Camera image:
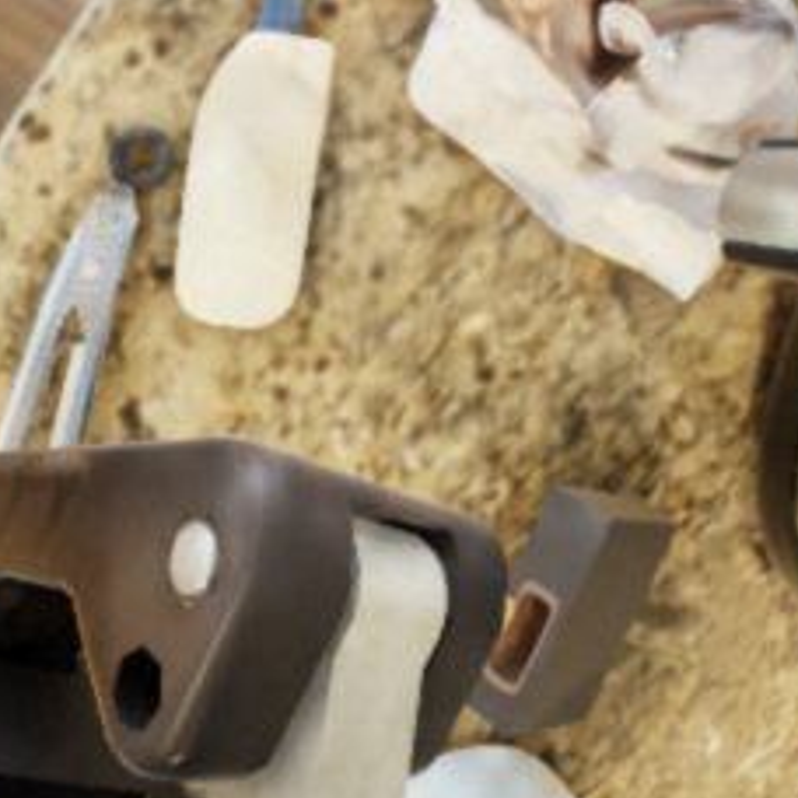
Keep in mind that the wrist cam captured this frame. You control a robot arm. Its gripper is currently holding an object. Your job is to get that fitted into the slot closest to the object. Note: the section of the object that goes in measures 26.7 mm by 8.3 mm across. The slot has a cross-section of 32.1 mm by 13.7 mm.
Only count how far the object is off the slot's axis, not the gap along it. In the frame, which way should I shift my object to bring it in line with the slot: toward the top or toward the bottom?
bottom
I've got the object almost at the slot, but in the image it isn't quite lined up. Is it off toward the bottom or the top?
top
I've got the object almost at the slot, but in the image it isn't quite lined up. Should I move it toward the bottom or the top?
bottom
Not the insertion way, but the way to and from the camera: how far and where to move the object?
2.8 mm farther from the camera
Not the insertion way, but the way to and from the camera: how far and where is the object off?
2.8 mm too close to the camera
